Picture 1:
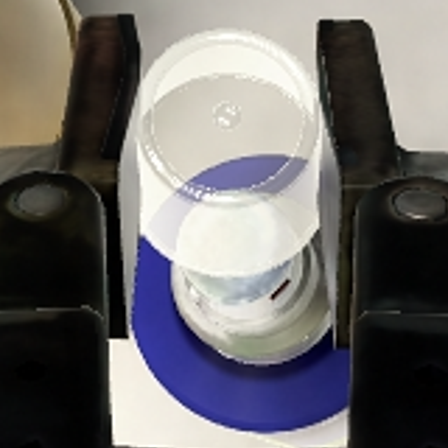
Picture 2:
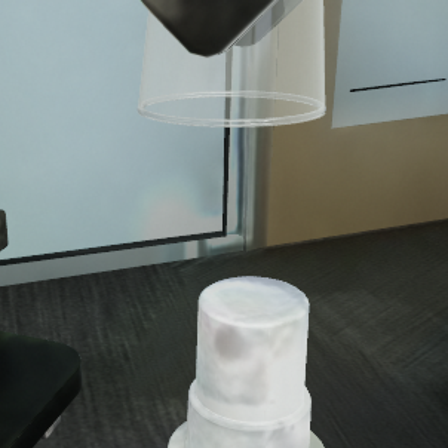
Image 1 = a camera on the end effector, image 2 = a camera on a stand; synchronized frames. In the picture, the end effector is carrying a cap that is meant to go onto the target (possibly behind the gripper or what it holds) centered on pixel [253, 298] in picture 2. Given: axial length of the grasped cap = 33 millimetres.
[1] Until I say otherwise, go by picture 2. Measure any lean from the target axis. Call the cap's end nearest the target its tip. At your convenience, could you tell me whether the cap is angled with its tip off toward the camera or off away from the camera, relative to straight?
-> Toward
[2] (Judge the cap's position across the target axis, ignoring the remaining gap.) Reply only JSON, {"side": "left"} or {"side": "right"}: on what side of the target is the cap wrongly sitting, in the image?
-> {"side": "left"}
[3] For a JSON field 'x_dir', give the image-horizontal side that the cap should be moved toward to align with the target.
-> right
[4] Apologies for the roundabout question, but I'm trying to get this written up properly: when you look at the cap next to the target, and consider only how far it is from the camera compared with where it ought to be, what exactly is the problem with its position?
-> It's too far from the camera
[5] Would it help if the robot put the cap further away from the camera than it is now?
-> No
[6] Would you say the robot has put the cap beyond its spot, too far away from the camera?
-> Yes
